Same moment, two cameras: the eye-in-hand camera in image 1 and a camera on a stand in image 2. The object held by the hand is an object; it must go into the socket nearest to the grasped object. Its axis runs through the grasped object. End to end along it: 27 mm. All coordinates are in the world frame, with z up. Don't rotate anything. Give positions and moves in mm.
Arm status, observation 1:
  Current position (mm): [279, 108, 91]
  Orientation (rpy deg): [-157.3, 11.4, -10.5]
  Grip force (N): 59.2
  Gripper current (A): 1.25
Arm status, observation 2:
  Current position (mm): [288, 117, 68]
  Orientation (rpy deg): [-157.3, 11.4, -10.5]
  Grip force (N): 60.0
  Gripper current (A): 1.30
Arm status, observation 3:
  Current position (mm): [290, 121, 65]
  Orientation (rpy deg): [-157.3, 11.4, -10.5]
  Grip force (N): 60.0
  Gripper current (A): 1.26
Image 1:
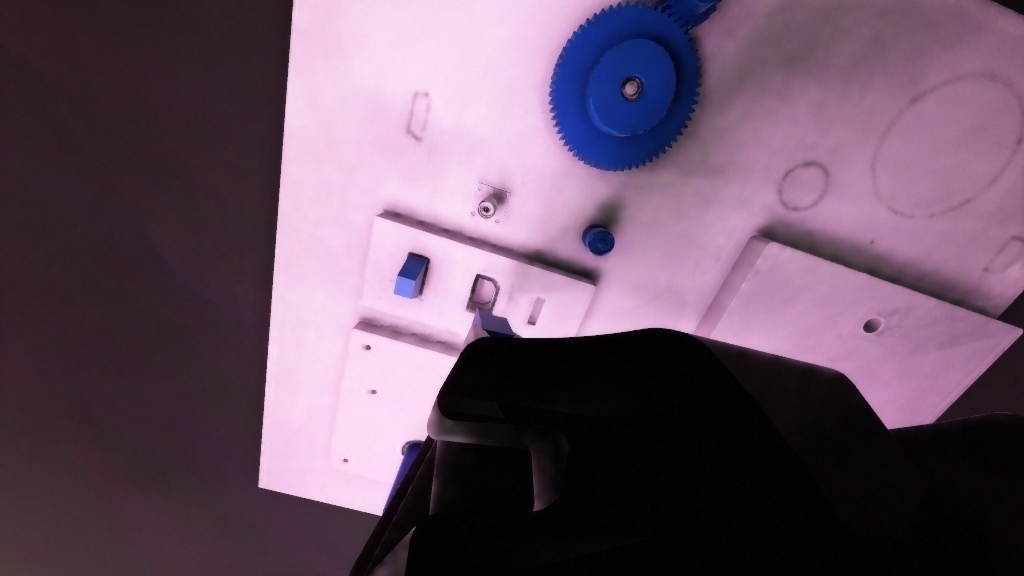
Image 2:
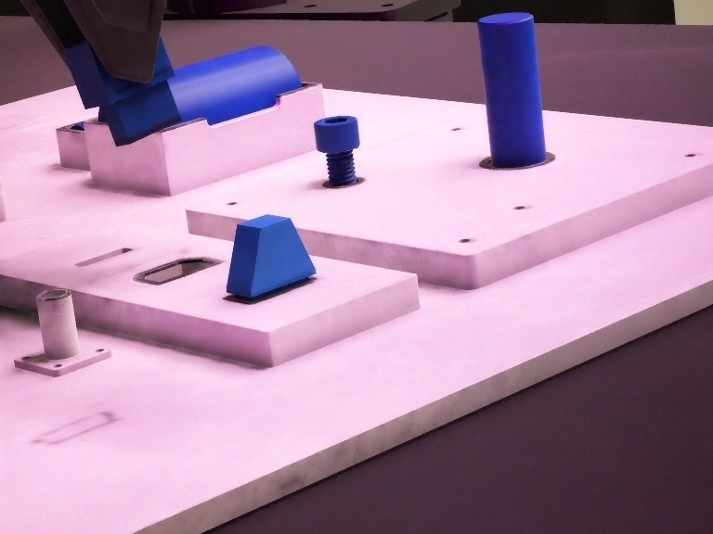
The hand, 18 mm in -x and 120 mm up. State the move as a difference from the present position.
[-18, 0, 120]
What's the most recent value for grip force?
60.0 N
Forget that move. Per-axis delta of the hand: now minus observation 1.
[11, 13, -26]
